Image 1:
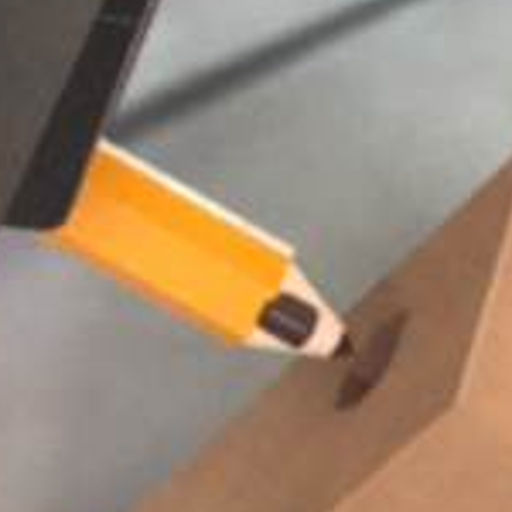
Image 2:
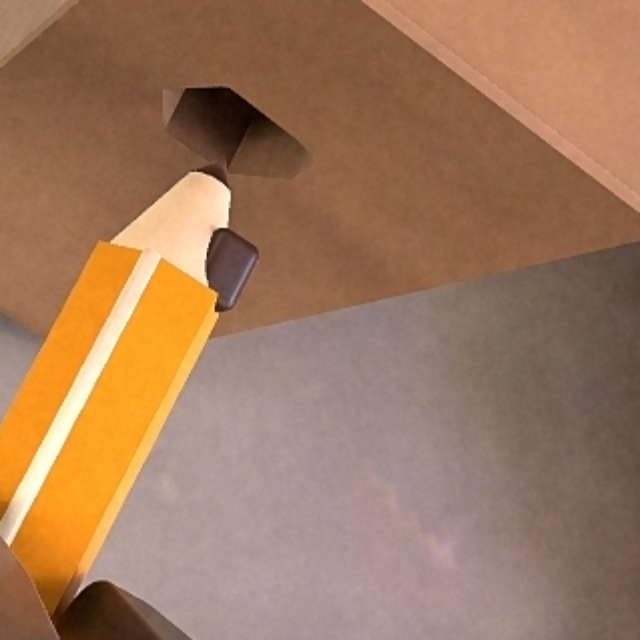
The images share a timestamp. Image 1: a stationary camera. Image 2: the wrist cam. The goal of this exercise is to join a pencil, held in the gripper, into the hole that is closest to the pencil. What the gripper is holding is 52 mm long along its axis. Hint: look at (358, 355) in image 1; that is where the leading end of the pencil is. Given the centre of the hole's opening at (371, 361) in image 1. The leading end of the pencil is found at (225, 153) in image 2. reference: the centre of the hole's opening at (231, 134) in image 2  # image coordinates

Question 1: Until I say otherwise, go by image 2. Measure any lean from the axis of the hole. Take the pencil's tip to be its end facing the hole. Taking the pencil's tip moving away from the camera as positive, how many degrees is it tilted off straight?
-4°
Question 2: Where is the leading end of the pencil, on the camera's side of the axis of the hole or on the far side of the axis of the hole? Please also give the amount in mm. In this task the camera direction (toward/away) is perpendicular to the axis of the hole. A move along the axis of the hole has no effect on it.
Far side, 0.2 mm
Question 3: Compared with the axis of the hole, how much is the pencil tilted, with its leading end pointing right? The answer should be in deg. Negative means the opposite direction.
1
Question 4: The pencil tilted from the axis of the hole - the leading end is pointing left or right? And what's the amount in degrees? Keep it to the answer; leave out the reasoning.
Right, 1°
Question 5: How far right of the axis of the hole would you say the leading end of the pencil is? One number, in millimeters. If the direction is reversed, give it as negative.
0.2
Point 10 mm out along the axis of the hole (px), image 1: (281, 301)
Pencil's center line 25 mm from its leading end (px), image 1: (117, 218)
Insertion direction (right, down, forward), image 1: [0.80, 0.56, 0.24]
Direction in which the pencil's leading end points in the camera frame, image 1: [0.84, 0.50, 0.20]
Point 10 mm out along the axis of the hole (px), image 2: (170, 257)
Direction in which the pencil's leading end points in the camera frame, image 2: [0.46, -0.87, 0.16]
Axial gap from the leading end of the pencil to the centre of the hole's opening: 1.4 mm
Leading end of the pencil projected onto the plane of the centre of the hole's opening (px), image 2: (233, 137)
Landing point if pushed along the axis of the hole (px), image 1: (370, 363)
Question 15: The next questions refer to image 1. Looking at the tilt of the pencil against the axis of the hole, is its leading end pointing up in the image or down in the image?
Up
